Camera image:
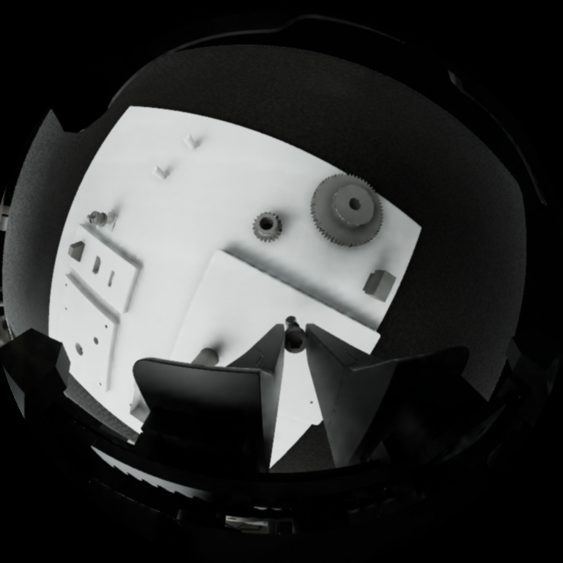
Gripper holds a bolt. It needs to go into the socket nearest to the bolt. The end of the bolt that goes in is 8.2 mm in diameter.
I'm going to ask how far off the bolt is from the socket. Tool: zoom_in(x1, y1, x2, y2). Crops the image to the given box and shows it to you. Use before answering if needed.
zoom_in(240, 290, 340, 390)
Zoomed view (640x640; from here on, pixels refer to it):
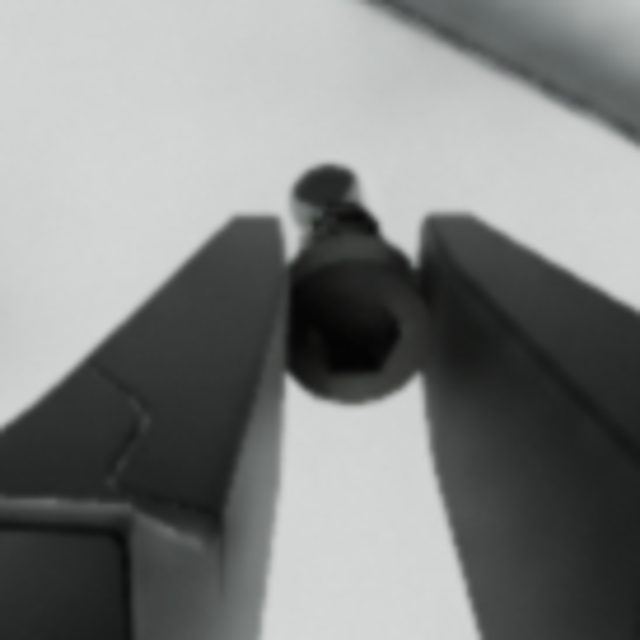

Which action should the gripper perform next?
Tilt the bolt's rear end 2° right and 2° to the far side, pivoting on its leading end. Shift the bolt 1.9 mm to the far side. Then slide it straight in.

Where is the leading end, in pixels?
(340, 238)

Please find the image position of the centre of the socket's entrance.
(329, 202)

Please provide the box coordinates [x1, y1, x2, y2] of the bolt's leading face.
[300, 199, 381, 277]

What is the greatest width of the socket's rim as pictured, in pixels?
77 px

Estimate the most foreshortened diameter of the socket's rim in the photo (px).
73 px

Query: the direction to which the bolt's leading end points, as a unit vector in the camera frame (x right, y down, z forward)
[0.02, -0.05, 1.00]

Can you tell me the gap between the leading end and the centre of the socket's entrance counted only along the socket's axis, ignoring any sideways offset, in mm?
20.3 mm

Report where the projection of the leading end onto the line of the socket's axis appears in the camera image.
(345, 255)

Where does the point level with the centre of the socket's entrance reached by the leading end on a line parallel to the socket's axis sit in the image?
(325, 187)

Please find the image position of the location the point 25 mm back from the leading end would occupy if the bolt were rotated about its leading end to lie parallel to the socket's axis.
(367, 326)
